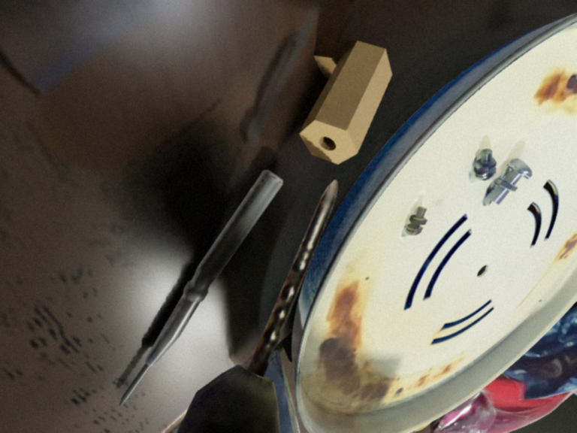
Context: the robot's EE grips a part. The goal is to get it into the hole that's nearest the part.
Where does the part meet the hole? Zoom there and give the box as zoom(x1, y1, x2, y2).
zoom(250, 70, 460, 280)
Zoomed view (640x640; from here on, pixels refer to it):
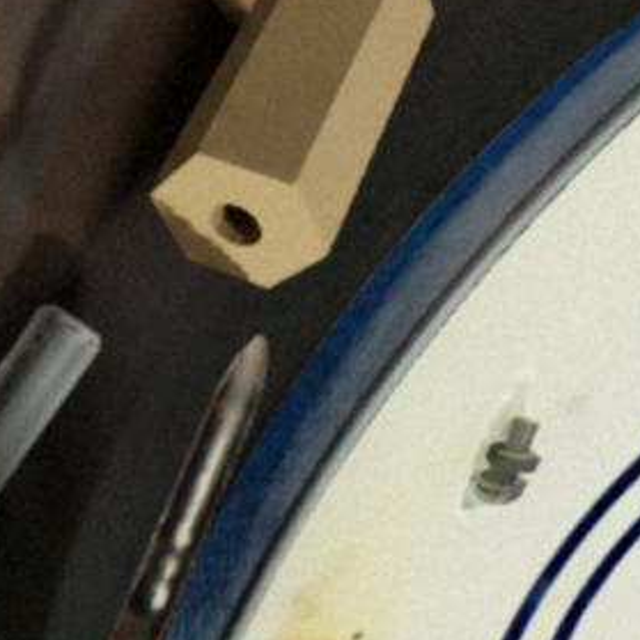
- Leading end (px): (261, 339)
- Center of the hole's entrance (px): (235, 225)
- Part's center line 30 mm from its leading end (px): (136, 628)
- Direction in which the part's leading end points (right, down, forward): [0.40, -0.84, 0.37]
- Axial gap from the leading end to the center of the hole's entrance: 4 mm
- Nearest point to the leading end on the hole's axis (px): (218, 258)
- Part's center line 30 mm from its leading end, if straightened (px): (130, 625)
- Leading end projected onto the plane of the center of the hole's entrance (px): (276, 307)
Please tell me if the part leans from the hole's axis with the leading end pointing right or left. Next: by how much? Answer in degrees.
Left, 1 deg
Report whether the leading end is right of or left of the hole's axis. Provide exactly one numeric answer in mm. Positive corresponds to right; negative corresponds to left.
+7
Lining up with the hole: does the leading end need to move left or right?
Left
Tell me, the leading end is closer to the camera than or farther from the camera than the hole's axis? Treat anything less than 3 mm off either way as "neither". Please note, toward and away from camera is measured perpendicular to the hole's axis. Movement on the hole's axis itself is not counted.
Farther
